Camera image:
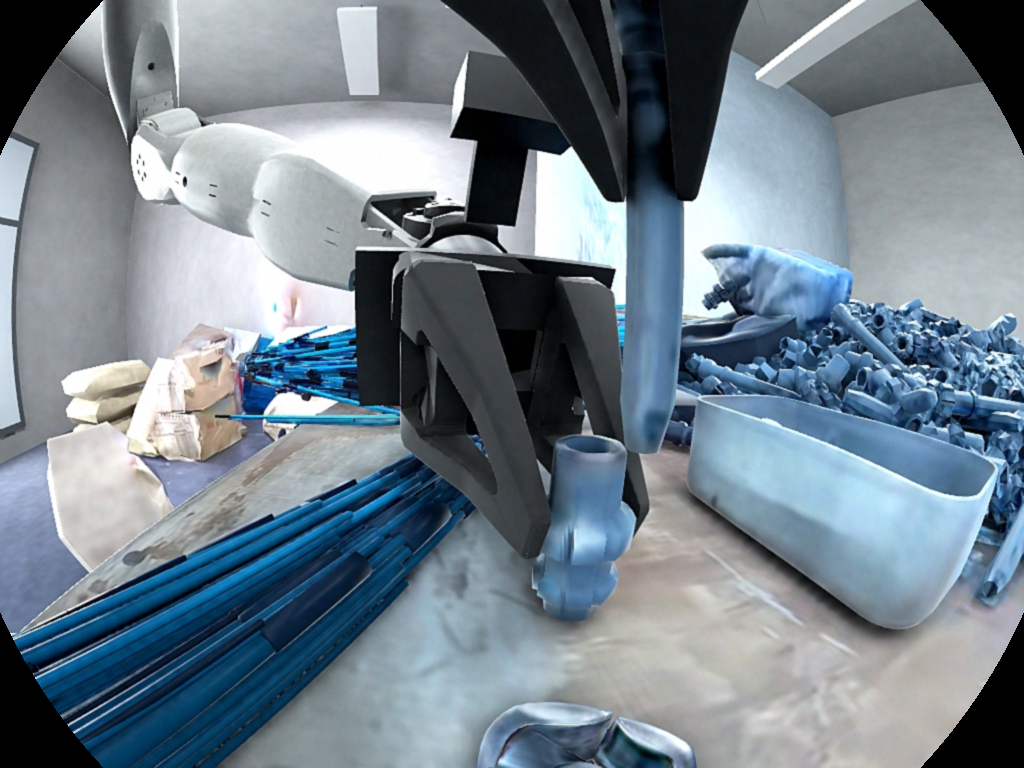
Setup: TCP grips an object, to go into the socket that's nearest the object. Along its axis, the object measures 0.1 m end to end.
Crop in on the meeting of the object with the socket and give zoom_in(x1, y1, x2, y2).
zoom_in(470, 250, 730, 510)
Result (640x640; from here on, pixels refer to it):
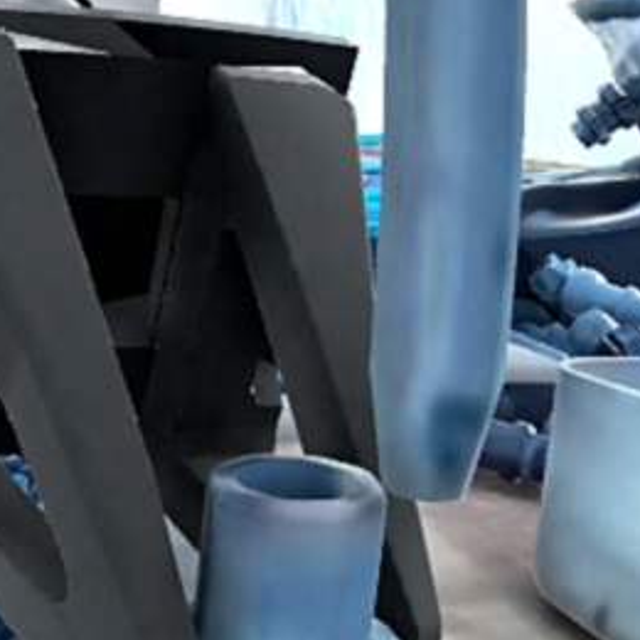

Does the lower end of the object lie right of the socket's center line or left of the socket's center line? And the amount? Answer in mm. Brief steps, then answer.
Bottom at (424, 487), socket at (296, 479)
Gap along the axis ≈ 1.4 mm
Pushed straight in, it lands at (422, 503)
Its miss has a component of 127.4 px right
Scale that way ≈ 12.35 px/mm
Offset = 127.4 / 12.35 = 10.3 mm
Final answer: Right, 10.3 mm

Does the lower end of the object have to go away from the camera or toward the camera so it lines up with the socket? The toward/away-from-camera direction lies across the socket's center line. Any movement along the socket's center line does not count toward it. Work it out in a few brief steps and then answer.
Bottom at (424, 487), socket at (296, 479)
Gap along the axis ≈ 1.4 mm
Pushed straight in, it lands at (422, 503)
Its miss has a component of 12.4 px toward the camera
Scale that way ≈ 3.89 px/mm
Offset = 12.4 / 3.89 = 3.2 mm
Final answer: Away

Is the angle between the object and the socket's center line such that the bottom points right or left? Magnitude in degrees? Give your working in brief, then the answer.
Bottom at (424, 487)
30 mm back along its center line: (454, 93)
If it were straight, that would be at (454, 93)
The difference has a component of 0.5 px left
At about 13.31 px/mm, that's 0.5 / 13.31 = 0.0 mm
Its upper end leans asin(0.0 / 30) = 0° that way
Final answer: 0°

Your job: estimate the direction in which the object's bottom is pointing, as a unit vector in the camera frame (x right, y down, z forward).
[-0.03, 0.98, 0.18]
